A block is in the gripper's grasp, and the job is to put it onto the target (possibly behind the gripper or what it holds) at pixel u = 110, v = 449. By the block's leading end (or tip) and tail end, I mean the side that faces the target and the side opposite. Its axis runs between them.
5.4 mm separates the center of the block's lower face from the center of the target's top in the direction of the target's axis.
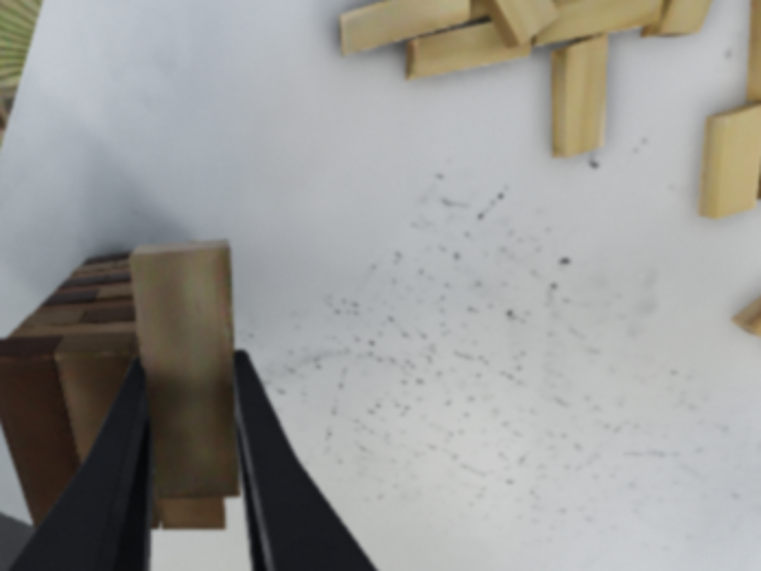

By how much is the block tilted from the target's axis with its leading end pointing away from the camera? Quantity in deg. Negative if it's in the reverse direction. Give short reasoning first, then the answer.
If it were straight, the block would be seen about 30° from end-on
It's seen about 26° from end-on
Its tail end leans 30 - 26 = 4° nearer to the camera, so its leading end points further from the camera
Final answer: 4
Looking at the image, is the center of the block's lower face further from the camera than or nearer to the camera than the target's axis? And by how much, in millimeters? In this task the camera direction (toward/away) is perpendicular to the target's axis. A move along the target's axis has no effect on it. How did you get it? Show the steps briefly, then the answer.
Leading end at (191, 365), target at (110, 449)
Gap along the axis ≈ 5.4 mm
Pushed straight on, it lands at (192, 356)
Its miss has a component of 106.2 px nearer to the camera
Scale that way ≈ 2.77 px/mm
Offset = 106.2 / 2.77 = 38.3 mm
Final answer: 38.3 mm nearer
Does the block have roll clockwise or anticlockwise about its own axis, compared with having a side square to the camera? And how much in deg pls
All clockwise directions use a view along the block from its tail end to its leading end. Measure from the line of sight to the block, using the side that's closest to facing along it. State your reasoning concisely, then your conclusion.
Across its leading end, its midline runs from (150, 367) to (233, 363)
Square to the camera, that would run from (150, 363) to (233, 368)
So it's rolled about 7° anticlockwise
Final answer: 7 degrees anticlockwise
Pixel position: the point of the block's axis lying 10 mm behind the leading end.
(190, 383)
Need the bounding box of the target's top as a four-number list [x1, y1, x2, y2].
[51, 346, 160, 531]
